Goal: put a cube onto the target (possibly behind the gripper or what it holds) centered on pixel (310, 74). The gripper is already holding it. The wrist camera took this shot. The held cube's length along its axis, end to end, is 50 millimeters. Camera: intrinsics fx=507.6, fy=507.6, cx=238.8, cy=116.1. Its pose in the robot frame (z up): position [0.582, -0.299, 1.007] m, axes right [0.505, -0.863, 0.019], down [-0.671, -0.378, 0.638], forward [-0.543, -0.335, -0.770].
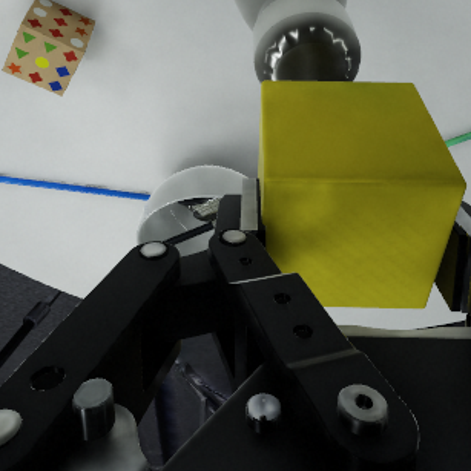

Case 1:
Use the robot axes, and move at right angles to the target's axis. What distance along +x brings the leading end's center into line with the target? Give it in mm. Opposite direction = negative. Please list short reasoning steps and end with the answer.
Move right ≈ -1.6 mm, along [0.72, -0.70, 0.00]
Move farther from the camera ≈ -7.4 mm, along [-0.70, -0.72, 0.00]
x: -1.6 × 0.72 + -7.4 × -0.7 = 4.0 mm
So: 4.0

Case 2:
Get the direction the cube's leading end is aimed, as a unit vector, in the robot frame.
[-0.07, -0.09, -0.99]

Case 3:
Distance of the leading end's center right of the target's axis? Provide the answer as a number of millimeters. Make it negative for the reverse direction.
1.6

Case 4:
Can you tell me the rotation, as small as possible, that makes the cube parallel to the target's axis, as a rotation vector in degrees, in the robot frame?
[5, -4, 0]

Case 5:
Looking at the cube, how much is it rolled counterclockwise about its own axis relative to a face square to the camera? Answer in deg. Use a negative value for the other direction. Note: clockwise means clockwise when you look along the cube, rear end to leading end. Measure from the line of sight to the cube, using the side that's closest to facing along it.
-15

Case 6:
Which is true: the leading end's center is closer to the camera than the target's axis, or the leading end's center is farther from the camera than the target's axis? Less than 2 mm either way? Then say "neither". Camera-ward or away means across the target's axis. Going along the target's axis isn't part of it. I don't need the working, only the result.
Farther

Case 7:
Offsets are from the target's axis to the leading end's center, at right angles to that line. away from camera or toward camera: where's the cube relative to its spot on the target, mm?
away from camera, 7.4 mm

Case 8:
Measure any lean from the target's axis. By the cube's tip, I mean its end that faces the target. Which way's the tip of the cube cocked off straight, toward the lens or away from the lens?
Away
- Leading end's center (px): (329, 140)
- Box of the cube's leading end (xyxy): [257, 78, 414, 194]
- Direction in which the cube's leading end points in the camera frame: [0.02, -0.55, 0.83]
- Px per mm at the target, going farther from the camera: 2.1
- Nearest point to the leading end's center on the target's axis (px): (321, 126)
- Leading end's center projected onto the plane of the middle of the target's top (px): (317, 87)
